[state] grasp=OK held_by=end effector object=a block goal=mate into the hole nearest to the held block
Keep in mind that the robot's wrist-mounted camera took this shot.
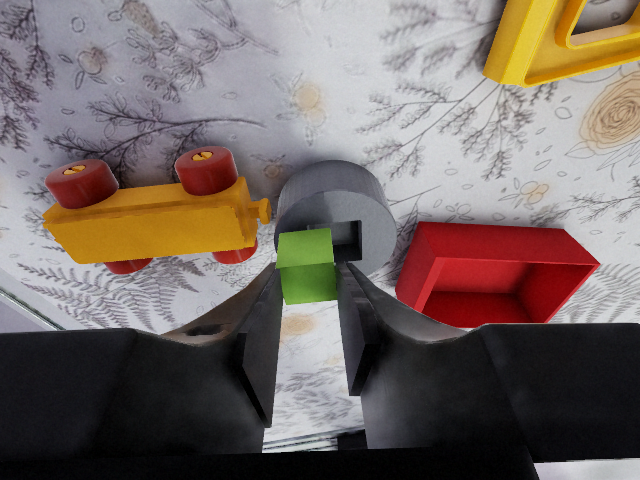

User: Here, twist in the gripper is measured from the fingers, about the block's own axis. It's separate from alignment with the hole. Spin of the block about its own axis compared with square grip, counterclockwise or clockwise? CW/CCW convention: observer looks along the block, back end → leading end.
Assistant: Counterclockwise
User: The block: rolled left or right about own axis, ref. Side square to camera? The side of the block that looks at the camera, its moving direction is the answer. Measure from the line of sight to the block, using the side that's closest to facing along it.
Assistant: Left
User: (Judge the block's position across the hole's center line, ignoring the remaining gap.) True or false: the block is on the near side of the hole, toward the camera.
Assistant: True
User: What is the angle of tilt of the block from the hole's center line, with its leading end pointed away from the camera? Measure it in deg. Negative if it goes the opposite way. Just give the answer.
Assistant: 1
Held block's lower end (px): (308, 249)
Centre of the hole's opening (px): (335, 243)
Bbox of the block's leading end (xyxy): [278, 226, 334, 269]
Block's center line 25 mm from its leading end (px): (308, 285)
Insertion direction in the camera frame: [-0.03, -0.63, 0.77]
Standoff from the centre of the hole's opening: 0.0044 m
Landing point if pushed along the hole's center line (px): (307, 243)
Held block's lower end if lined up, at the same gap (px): (336, 249)
